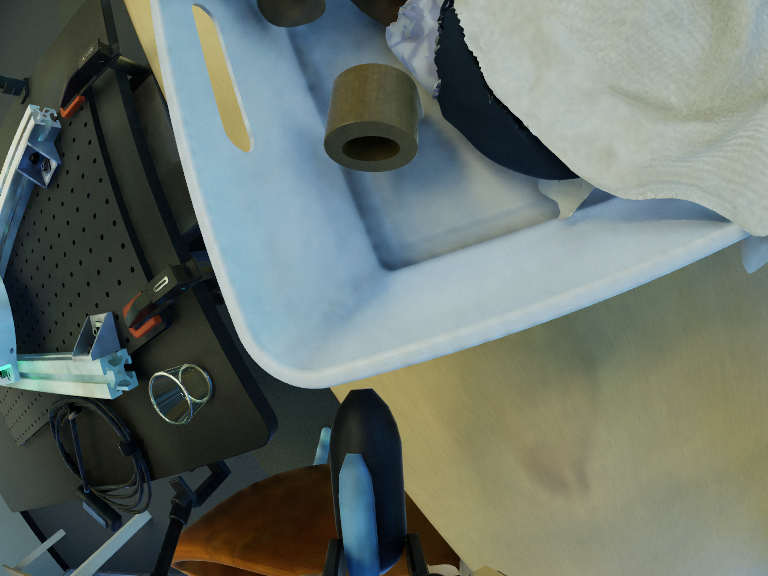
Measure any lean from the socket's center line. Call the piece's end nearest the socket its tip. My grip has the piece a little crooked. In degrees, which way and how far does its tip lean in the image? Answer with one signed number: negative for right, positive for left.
6°
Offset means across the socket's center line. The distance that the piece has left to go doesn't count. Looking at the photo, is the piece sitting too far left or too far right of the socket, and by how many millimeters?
Too far right, 2 mm
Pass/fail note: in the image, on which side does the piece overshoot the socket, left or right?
Right
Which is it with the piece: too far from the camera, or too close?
Too close to the camera, 3 mm.
